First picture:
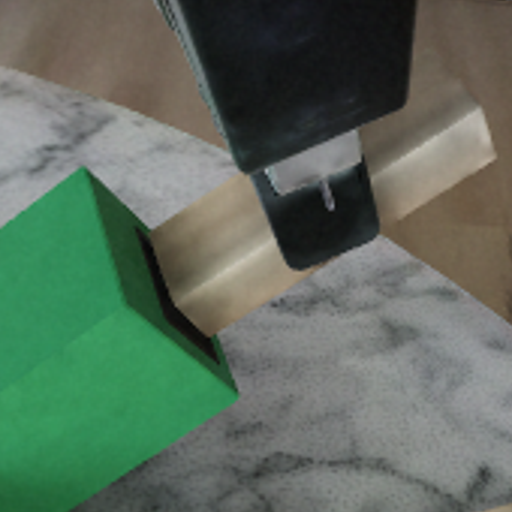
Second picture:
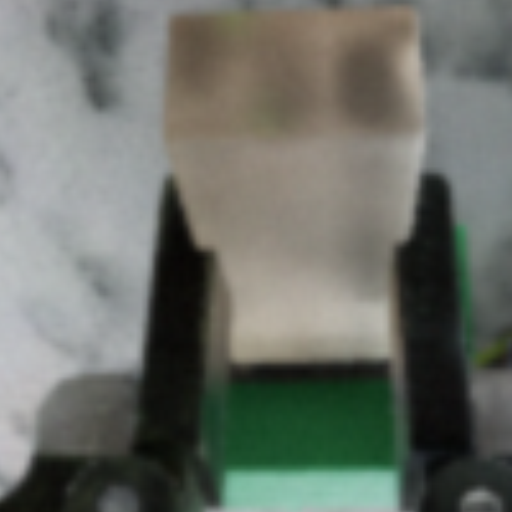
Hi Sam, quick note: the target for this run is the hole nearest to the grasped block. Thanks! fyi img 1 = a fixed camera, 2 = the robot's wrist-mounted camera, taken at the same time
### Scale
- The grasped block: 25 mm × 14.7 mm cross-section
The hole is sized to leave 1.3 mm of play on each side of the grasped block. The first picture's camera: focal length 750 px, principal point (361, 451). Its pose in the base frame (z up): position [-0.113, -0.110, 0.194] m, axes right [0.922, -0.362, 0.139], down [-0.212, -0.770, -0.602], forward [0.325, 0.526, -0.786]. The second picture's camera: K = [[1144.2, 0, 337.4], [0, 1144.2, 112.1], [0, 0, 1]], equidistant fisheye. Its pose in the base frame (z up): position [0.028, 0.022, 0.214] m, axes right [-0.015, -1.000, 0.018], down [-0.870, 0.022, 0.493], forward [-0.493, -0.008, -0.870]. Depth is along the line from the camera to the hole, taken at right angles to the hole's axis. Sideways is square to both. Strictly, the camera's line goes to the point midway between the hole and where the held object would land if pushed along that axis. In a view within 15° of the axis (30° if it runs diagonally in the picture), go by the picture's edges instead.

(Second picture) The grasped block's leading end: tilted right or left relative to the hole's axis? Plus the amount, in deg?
0 deg

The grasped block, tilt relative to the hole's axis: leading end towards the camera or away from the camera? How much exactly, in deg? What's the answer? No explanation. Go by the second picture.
Towards, 3 deg

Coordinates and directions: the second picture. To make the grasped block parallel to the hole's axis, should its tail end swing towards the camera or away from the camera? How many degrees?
Towards, 3 deg

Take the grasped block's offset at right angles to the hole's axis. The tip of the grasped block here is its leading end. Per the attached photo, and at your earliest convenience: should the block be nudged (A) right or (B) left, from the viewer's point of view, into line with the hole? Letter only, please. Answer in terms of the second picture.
A

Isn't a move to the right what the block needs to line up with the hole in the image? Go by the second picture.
Yes

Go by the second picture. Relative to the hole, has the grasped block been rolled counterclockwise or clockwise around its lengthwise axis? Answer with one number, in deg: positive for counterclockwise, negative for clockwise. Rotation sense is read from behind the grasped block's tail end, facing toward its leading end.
1

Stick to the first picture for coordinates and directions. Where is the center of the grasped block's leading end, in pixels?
(177, 285)

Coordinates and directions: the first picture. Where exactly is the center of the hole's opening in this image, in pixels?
(177, 295)

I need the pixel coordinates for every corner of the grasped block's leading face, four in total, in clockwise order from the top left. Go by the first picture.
(146, 231), (182, 269), (208, 340), (171, 304)

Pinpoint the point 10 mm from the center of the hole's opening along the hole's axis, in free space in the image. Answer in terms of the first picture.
(212, 270)

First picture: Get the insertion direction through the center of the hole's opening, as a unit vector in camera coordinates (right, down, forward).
[-0.84, 0.52, 0.18]

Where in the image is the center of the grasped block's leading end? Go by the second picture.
(310, 317)

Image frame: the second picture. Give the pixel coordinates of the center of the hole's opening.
(325, 317)

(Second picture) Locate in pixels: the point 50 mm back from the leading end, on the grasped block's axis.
(300, 182)

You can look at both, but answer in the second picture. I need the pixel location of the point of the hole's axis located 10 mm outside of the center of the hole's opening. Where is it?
(324, 299)

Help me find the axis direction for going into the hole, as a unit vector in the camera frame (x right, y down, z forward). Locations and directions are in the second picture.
[0.00, 0.44, 0.90]

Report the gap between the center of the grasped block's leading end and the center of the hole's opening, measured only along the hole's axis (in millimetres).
0.9 mm

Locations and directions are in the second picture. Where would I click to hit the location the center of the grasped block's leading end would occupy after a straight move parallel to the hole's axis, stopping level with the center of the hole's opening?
(310, 319)

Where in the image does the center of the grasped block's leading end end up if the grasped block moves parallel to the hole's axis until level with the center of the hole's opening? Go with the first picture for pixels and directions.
(174, 288)

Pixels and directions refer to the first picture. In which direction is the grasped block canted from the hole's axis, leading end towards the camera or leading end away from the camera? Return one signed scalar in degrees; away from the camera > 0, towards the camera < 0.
-2
